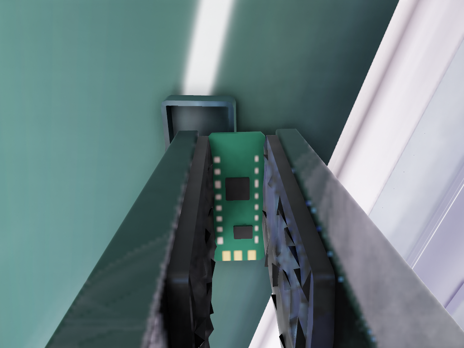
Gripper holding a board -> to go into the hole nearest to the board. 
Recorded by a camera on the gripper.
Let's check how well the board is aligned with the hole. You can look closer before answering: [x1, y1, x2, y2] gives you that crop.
[110, 40, 390, 320]
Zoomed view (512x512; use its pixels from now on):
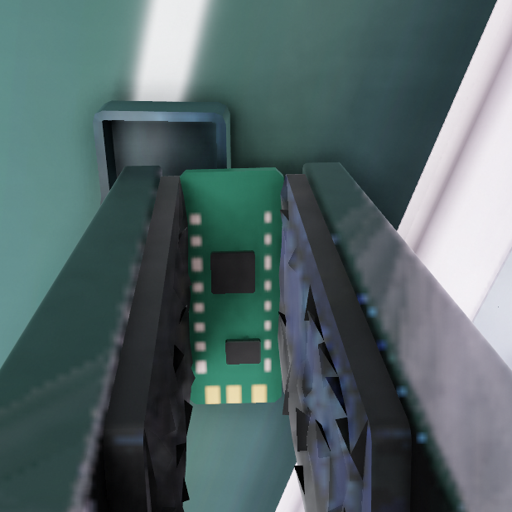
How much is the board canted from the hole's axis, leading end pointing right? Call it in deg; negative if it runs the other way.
-6
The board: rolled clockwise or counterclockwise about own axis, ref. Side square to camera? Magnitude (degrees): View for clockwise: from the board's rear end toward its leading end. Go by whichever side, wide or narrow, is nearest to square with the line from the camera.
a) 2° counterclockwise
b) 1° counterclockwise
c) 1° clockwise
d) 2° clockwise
d
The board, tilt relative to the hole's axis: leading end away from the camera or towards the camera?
away
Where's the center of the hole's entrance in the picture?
x=167, y=243
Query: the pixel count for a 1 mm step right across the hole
8.2
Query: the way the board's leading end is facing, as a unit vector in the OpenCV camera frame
[-0.01, -0.38, 0.93]
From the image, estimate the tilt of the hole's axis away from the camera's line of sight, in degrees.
31
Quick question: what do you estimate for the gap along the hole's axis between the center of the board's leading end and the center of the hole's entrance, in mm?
6.8
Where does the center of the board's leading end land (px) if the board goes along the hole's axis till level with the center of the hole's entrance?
x=239, y=261
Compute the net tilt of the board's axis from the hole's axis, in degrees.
11
